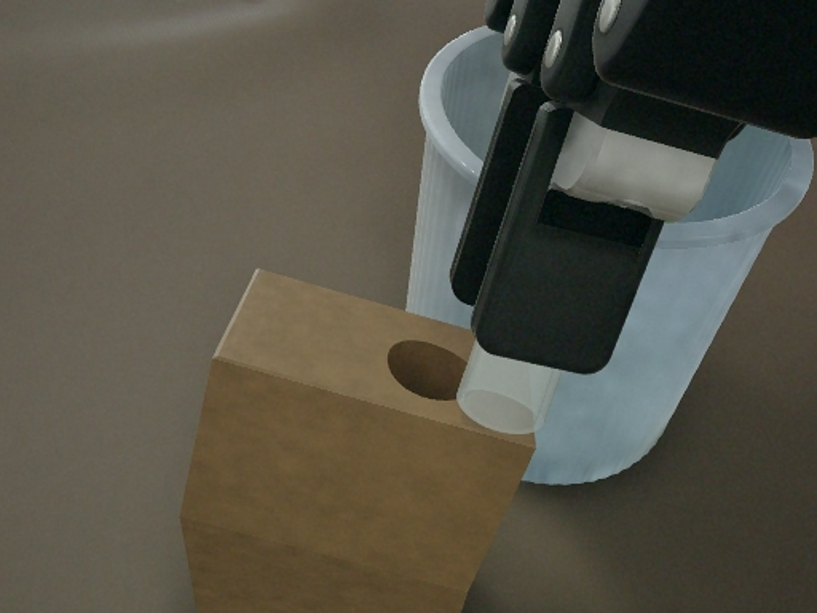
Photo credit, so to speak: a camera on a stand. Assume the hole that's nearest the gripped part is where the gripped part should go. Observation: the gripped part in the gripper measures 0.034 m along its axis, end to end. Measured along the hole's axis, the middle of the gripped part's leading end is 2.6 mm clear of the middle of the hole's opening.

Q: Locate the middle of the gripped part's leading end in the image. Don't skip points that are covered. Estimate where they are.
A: (498, 410)

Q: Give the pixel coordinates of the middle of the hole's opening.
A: (431, 369)

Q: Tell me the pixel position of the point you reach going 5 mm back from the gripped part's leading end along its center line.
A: (507, 385)

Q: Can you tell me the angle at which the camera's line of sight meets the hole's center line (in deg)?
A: 56.5°

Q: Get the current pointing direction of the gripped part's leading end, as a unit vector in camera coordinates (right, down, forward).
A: [-0.26, 0.90, 0.35]

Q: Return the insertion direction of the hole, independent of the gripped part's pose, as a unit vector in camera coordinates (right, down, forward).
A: [-0.28, 0.82, 0.50]

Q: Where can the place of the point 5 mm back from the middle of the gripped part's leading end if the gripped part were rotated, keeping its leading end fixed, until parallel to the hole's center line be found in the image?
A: (508, 387)

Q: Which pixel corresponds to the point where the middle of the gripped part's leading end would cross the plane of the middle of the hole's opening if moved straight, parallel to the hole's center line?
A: (493, 421)

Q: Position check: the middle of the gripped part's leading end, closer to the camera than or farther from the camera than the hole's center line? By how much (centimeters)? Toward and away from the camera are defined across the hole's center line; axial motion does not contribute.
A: closer, 0.8 cm

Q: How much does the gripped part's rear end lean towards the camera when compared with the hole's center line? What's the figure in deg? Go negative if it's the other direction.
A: -9.4

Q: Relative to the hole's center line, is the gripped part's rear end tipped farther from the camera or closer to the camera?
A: farther

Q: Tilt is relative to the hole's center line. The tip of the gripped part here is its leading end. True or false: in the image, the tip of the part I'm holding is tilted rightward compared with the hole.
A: True

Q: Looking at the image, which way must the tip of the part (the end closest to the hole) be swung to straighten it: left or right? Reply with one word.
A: left

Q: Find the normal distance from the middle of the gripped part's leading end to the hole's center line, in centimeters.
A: 1.6 cm
